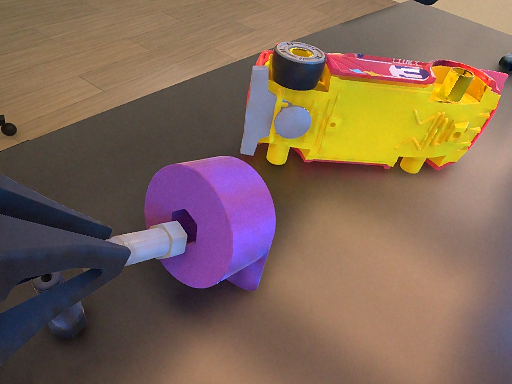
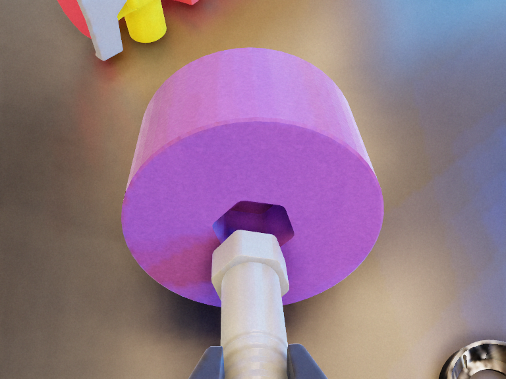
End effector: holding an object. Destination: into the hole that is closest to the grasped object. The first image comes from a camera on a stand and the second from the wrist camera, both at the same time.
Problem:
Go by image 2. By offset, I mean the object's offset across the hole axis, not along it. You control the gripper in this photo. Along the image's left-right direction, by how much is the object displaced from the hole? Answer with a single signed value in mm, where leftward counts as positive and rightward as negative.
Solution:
+2 mm

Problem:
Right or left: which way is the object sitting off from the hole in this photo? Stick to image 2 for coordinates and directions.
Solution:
left

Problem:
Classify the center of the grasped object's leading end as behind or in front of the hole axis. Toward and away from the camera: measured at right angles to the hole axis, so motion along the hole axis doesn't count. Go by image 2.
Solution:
Behind

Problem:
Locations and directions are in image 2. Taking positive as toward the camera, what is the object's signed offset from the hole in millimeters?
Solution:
-8 mm

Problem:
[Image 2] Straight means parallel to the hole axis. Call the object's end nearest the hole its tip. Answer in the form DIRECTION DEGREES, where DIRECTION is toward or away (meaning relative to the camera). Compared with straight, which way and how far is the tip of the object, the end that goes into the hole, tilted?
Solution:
away 9

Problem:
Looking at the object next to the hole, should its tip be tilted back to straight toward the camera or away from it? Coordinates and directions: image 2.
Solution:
Its tip should be tilted back toward the camera.

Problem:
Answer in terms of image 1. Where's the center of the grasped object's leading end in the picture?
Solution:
[174, 238]

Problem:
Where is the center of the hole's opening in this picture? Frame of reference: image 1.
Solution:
[183, 227]

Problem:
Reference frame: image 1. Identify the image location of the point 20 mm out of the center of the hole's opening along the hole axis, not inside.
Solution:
[154, 238]

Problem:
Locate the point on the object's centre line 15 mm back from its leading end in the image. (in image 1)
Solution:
[153, 243]

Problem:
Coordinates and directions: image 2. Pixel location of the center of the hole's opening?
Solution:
[253, 230]

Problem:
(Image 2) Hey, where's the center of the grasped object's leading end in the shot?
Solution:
[249, 258]

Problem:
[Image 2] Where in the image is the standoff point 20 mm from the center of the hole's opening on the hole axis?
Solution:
[257, 287]

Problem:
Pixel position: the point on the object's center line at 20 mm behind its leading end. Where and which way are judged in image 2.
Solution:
[252, 309]

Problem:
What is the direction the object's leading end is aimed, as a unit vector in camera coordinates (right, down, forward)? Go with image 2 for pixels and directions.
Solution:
[-0.04, -0.51, 0.86]

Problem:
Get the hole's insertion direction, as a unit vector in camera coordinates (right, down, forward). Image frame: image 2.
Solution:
[-0.05, -0.64, 0.77]

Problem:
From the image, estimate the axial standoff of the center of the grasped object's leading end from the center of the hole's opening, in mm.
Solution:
3

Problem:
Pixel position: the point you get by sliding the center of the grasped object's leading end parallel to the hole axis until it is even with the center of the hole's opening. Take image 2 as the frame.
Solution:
[248, 250]

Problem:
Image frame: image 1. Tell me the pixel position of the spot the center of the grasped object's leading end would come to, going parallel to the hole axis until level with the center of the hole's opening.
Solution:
[178, 236]
